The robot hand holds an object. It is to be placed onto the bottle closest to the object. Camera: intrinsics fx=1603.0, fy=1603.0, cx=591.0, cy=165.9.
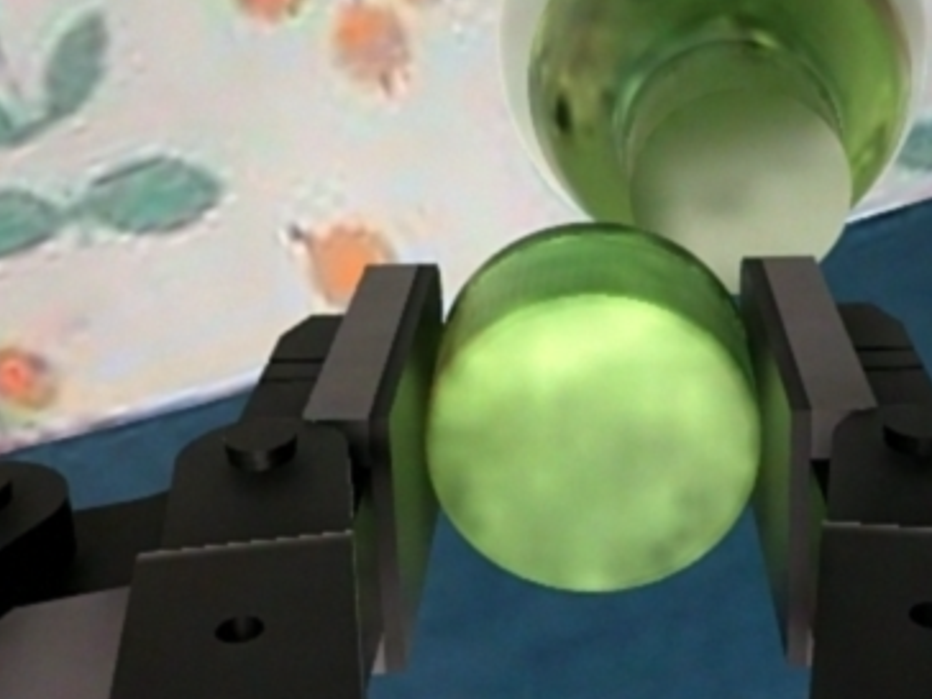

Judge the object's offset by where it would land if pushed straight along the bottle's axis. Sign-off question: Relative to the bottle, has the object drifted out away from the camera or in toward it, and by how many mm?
Out away from the camera, 4.3 mm
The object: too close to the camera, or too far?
Too far
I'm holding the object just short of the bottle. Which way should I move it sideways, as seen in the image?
Right.
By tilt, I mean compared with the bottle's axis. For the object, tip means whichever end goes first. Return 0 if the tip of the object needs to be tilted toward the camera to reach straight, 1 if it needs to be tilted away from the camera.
0
